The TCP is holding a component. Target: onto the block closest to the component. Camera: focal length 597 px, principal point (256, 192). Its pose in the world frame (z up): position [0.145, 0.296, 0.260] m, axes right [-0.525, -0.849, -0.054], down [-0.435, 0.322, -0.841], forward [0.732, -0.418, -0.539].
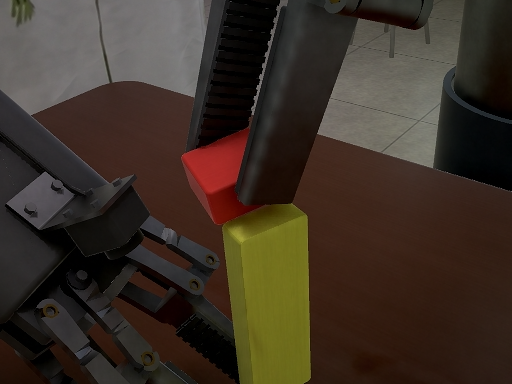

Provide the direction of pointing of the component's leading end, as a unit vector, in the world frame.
[0.01, -0.16, -0.99]
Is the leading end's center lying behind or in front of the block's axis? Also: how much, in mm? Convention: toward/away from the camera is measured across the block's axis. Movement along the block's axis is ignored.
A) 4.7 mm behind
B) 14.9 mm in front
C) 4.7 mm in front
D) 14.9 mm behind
D
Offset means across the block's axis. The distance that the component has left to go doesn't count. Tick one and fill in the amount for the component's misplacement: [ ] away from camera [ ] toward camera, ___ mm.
Away from camera, 14.9 mm
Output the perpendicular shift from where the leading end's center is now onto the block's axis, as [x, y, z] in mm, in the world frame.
[-17.4, -0.5, 0.0]
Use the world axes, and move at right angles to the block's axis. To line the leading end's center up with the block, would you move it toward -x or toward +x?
-x
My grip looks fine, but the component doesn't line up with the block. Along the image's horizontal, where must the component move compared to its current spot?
To the right of it.
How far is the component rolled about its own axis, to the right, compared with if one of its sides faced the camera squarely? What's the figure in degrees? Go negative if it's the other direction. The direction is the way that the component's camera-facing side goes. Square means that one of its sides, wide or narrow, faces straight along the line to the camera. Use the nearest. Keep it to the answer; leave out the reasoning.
15
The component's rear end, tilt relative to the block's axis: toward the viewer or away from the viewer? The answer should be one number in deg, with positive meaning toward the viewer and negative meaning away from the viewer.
5
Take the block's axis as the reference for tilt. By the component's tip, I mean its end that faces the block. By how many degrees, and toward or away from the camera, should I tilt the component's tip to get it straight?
5 degrees, toward the camera.
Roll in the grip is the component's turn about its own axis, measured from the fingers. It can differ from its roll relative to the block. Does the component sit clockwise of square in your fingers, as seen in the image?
Yes
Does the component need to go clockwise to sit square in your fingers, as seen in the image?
No
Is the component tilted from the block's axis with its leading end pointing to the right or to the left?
right
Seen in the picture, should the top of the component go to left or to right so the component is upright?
right
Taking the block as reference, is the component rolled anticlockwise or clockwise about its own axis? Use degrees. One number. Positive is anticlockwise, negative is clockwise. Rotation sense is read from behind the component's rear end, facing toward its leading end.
-8
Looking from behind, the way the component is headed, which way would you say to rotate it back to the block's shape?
Counterclockwise.
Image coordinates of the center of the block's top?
(264, 218)
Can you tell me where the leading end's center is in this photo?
(238, 190)
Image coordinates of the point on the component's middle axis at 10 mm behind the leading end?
(232, 169)
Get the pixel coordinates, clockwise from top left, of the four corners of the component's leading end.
(189, 186), (257, 157), (291, 194), (216, 228)
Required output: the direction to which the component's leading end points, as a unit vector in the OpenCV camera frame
[0.18, 0.77, 0.61]
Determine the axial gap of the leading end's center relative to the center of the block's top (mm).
3.0
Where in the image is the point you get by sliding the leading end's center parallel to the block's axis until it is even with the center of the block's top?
(239, 197)
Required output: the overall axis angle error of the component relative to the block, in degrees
9
